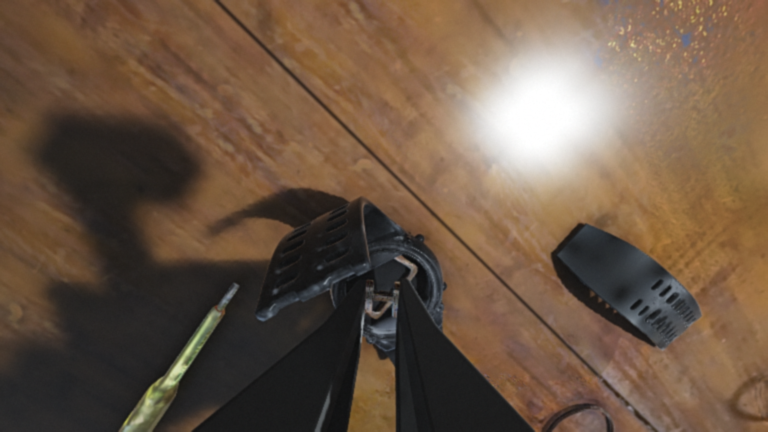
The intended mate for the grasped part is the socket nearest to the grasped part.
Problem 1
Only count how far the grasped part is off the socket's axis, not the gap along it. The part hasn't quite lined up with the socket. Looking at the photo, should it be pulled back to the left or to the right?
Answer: It should be pulled back to the right.
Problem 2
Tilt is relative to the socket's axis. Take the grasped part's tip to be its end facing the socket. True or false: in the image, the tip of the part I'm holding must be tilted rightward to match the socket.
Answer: False
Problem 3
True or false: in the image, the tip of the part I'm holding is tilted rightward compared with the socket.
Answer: True
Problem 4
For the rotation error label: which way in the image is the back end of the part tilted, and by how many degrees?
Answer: Left, 7°
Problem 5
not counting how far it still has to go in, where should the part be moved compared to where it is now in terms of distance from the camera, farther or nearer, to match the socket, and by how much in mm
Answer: farther, 4 mm
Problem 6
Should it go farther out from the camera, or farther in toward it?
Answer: Farther out from the camera, 4 mm.
